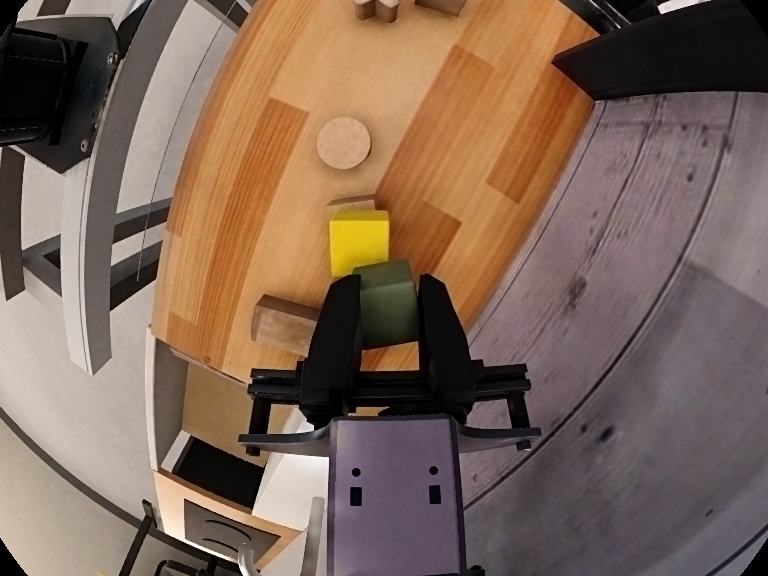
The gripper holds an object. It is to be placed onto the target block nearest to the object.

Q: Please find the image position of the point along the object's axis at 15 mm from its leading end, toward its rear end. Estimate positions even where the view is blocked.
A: [386, 304]
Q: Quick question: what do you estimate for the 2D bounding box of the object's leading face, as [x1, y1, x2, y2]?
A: [351, 256, 417, 318]
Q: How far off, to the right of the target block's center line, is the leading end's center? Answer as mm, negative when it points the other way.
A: 14
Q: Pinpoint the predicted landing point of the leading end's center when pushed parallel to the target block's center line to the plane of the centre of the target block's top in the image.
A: [385, 286]
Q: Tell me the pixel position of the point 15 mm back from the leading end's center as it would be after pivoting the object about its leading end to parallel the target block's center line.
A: [386, 302]
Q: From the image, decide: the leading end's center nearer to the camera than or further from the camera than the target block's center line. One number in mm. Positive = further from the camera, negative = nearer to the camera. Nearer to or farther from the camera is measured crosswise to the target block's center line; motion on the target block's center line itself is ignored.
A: 17
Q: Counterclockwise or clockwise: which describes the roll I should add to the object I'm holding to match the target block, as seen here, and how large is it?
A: Clockwise, 11.1°.
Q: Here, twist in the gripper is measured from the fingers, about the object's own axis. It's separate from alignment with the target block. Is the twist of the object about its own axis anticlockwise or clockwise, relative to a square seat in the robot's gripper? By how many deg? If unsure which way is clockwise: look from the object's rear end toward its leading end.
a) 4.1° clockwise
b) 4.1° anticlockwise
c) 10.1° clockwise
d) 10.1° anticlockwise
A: d
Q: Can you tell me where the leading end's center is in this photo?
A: [385, 289]
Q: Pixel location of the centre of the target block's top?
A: [359, 250]
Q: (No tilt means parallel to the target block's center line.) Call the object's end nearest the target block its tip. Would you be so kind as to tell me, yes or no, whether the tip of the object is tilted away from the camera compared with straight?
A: No
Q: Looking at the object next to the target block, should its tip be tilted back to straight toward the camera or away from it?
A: Its tip should be tilted back away from the camera.
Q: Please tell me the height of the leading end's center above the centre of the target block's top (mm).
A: 4 mm
